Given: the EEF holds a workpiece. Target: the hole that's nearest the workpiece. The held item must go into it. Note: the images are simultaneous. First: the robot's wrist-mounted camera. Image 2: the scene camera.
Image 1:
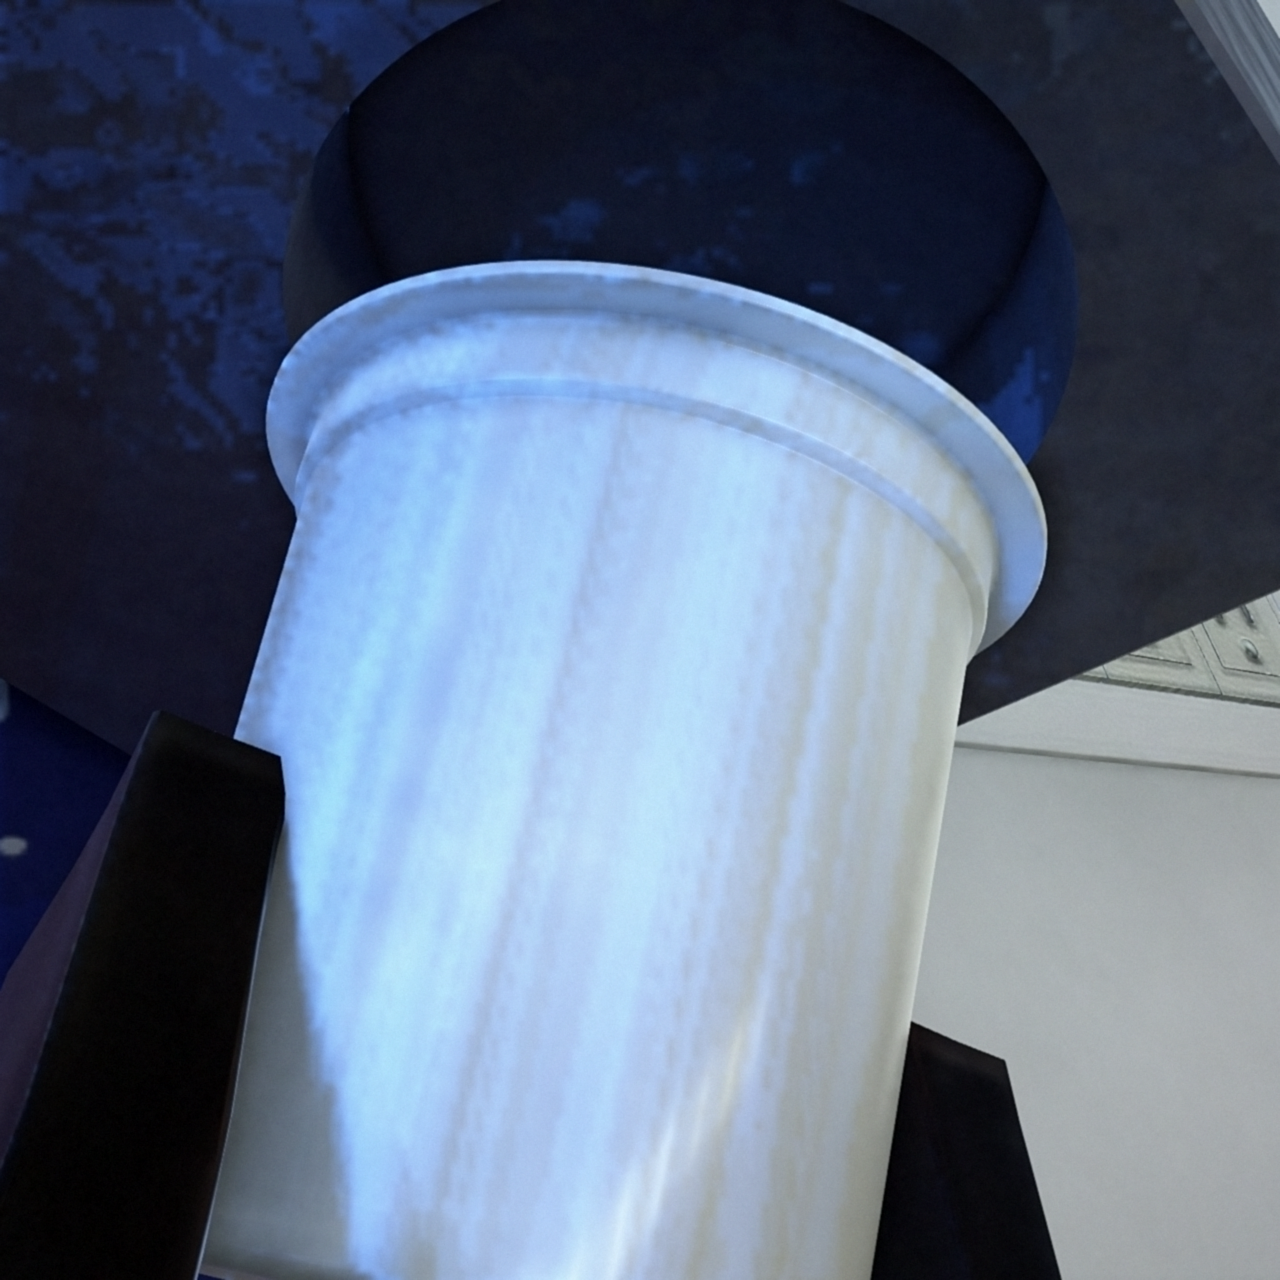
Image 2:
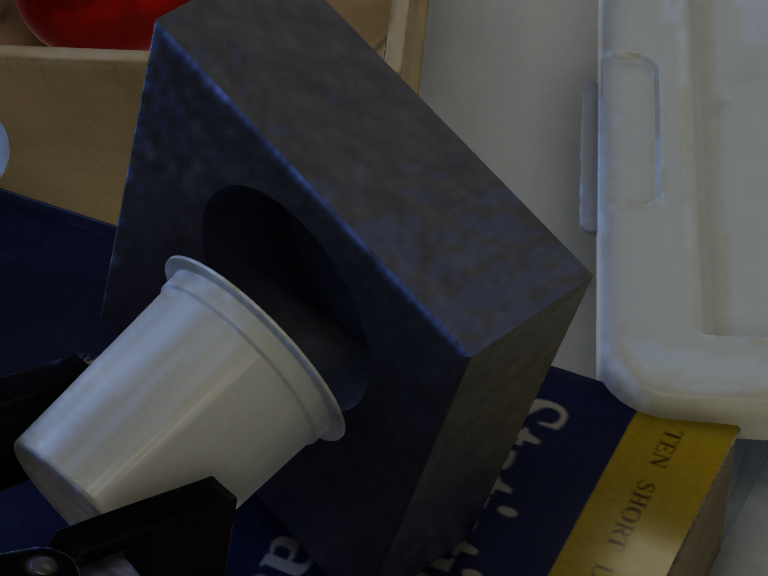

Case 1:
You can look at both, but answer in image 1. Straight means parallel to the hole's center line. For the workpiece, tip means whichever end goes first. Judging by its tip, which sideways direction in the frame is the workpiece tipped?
Right
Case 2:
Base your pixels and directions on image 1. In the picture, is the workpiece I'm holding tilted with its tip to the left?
No
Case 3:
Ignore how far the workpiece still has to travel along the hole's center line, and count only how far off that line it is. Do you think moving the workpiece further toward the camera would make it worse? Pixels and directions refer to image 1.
No
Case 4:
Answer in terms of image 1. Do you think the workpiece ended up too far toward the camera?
No
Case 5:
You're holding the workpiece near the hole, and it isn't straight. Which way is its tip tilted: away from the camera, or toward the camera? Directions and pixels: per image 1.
toward
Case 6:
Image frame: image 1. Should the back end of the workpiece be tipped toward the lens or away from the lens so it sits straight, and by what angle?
Toward the lens, 15°
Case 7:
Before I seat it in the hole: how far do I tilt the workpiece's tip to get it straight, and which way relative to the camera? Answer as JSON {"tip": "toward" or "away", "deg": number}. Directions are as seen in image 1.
{"tip": "away", "deg": 15}
